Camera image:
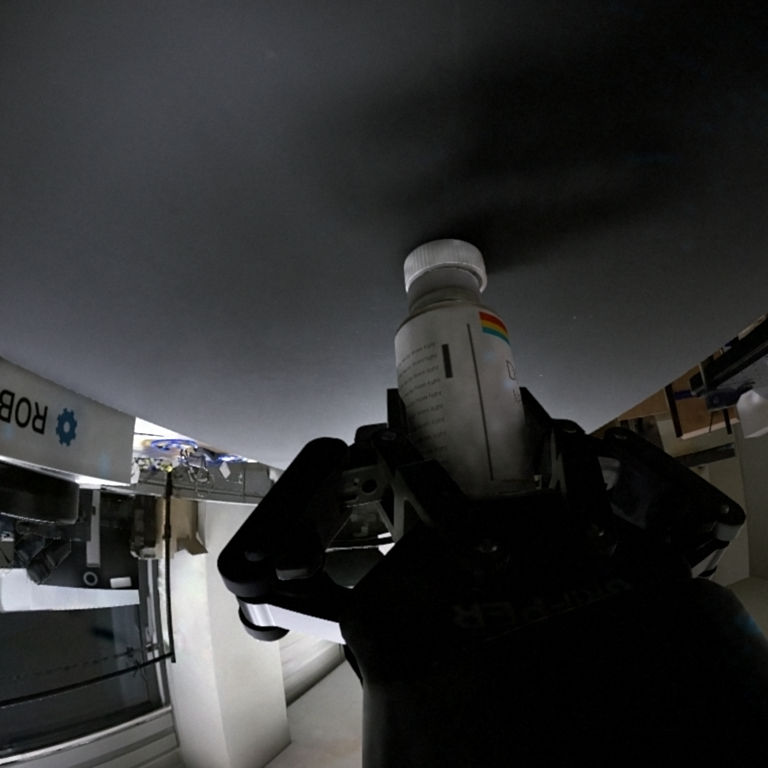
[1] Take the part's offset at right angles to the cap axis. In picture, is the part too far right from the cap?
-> No
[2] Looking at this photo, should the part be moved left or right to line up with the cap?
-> It should be moved right.
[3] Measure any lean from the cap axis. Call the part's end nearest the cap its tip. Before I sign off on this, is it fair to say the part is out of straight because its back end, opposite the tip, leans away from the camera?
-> No
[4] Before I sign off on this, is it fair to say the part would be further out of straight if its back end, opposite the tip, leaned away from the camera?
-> No
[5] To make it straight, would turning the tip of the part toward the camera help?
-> Yes
